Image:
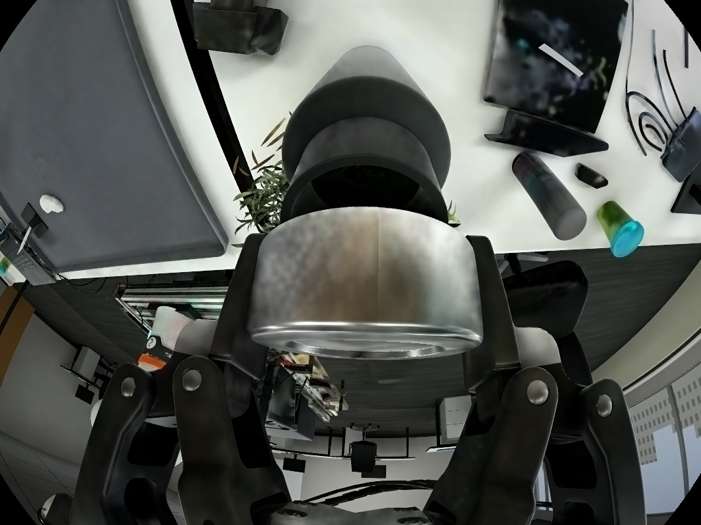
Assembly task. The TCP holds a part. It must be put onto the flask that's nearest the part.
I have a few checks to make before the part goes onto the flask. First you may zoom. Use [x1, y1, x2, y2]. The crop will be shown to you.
[200, 50, 570, 420]
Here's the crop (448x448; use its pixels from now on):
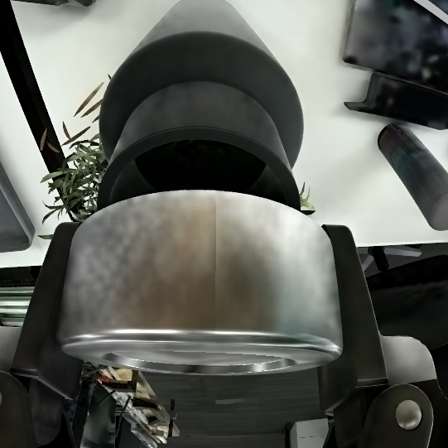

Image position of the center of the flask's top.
[198, 221]

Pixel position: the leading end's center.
[201, 262]

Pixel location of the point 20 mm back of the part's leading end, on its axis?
[198, 352]

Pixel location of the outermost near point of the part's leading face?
[206, 187]

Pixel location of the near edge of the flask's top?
[200, 125]

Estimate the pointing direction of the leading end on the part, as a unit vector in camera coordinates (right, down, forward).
[0.05, -0.91, 0.40]

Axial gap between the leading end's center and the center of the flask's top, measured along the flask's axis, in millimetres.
10.5 mm

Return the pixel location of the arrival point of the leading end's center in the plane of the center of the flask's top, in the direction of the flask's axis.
[202, 230]

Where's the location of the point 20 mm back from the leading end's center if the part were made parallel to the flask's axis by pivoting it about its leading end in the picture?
[198, 342]

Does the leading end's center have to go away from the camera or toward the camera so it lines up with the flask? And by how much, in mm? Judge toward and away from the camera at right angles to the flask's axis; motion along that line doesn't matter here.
Toward, 3.0 mm

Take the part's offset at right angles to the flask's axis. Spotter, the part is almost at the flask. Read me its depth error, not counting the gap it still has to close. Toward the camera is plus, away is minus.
-3.0 mm

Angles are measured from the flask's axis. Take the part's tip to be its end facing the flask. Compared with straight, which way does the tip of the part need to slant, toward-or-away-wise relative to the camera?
Away from the camera

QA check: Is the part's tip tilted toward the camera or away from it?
The tip is tilted 19° toward the camera.
